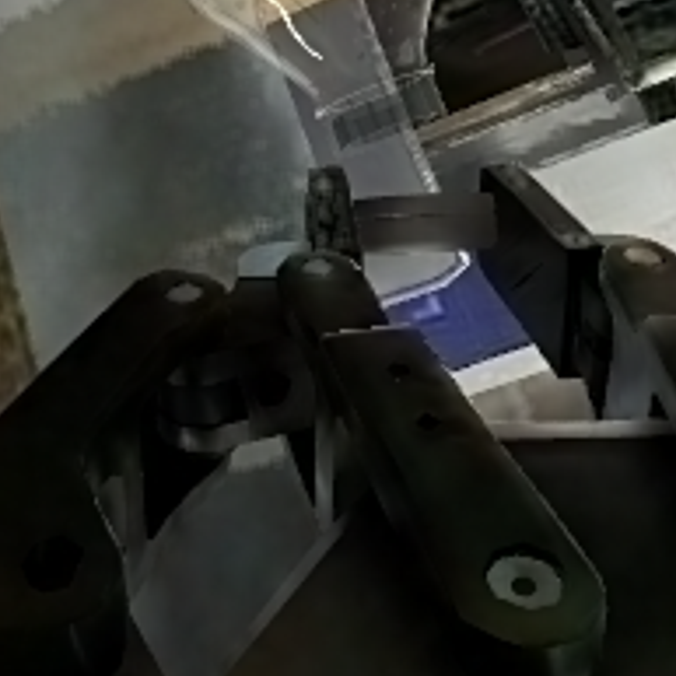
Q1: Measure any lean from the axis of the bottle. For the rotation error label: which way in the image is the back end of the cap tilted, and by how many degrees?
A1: Left, 17°

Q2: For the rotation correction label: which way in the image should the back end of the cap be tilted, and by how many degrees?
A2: Right, 17°

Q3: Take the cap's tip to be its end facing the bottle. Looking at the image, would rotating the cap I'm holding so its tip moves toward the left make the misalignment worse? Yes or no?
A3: No
